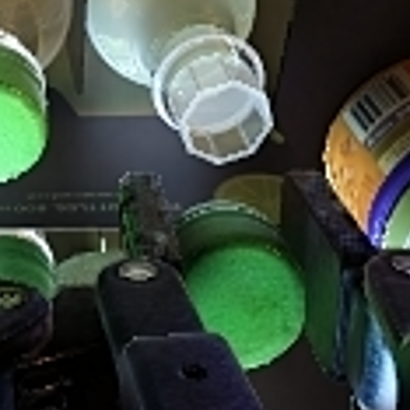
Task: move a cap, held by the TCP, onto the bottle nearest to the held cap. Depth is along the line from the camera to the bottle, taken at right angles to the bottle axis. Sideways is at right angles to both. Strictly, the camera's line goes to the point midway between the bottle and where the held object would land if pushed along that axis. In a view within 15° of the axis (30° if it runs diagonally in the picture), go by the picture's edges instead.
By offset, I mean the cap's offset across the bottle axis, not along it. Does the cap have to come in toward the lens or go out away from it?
in
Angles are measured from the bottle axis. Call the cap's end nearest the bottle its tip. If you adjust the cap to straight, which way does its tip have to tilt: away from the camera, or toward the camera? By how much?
Toward the camera, 17 degrees
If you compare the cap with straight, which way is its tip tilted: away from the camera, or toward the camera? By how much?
Away from the camera, 17 degrees
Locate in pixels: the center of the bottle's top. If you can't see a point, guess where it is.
(226,123)
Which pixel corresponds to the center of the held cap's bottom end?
(219,266)
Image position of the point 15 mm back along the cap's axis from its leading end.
(234,299)
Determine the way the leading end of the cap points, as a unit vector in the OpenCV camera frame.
[-0.01, -0.22, 0.97]
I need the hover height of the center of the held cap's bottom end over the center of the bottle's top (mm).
37 mm
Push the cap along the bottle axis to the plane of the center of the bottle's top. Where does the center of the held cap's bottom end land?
(181,163)
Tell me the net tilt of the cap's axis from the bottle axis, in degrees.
17 degrees
